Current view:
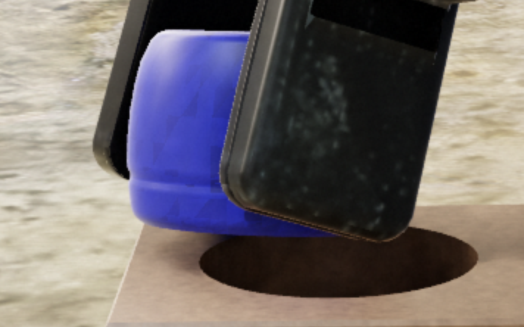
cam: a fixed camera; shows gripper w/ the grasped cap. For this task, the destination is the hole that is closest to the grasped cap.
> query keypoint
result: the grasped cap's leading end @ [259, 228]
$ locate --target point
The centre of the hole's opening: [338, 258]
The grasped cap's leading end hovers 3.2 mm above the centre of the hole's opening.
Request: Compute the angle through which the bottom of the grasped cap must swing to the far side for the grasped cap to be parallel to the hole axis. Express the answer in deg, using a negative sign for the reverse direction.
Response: 9
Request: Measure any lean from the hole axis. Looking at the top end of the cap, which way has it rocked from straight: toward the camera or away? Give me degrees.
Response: Away from the camera, 9°
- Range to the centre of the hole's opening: 28.4 cm
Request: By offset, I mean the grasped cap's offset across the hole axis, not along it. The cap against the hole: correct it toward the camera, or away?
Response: toward the camera
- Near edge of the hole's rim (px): [341, 298]
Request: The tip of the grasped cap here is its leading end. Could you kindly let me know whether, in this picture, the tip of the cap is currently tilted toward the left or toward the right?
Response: The tip is tilted toward the left.
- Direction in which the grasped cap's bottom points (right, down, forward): [-0.02, 1.00, 0.08]
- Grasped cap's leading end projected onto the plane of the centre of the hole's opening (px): [260, 254]
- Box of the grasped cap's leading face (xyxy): [133, 215, 387, 242]
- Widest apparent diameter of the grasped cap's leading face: 254 px
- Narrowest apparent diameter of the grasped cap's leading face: 26 px
